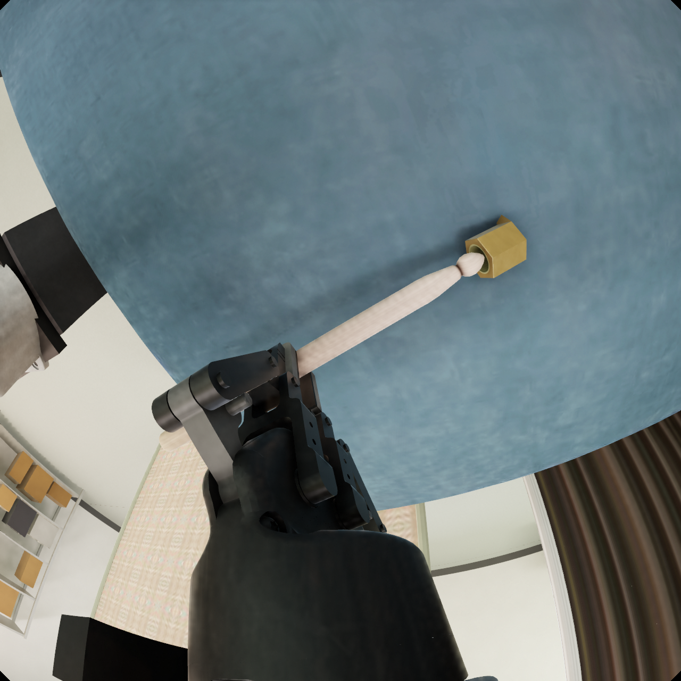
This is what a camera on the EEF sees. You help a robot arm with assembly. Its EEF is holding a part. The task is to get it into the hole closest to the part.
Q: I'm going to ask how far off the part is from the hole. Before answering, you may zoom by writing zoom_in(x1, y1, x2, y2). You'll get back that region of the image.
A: zoom_in(410, 210, 520, 320)
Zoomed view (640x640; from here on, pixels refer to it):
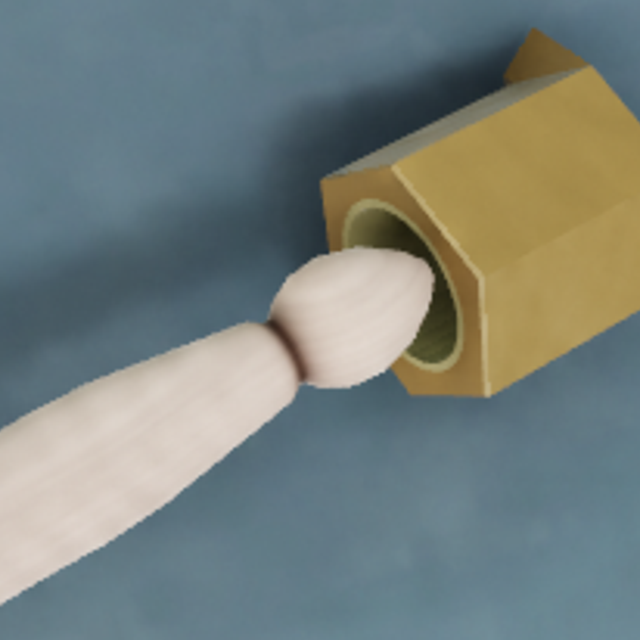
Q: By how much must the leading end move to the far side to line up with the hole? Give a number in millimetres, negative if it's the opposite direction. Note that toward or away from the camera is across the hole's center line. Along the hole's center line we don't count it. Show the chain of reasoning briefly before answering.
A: Leading end at [428, 268], hole at [401, 286]
Gap along the axis ≈ 0.3 mm
Pushed straight in, it lands at [430, 267]
Its miss has a component of 33.8 px to the near side
Scale that way ≈ 4.6 px/mm
Offset = 33.8 / 4.6 = 7.3 mm
Answer: +7.3
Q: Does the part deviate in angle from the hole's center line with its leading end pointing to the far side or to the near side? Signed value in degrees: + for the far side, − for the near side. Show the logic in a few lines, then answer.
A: If it were straight, the part would be seen about 59° from end-on
It's seen about 65° from end-on
Its rear end leans 65 - 59 = 6° to the far side, so its leading end points to the near side
Answer: -6
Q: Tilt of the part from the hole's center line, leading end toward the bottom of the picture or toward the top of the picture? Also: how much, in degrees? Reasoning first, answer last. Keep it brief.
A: Leading end at [428, 268]
50 mm back along its center line: [37, 500]
If it were straight, that would be at [39, 476]
The difference has a component of 20.2 px toward the bottom of the picture
At about 10.2 px/mm, that's 20.2 / 10.2 = 2.0 mm
Its rear end leans asin(2.0 / 50) = 2° that way, so its leading end points toward the top of the picture
Answer: Up, 2°
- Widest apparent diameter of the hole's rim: 171 px
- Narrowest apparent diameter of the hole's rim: 82 px
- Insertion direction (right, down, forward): [0.88, -0.48, 0.03]
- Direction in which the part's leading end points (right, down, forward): [0.86, -0.51, -0.07]
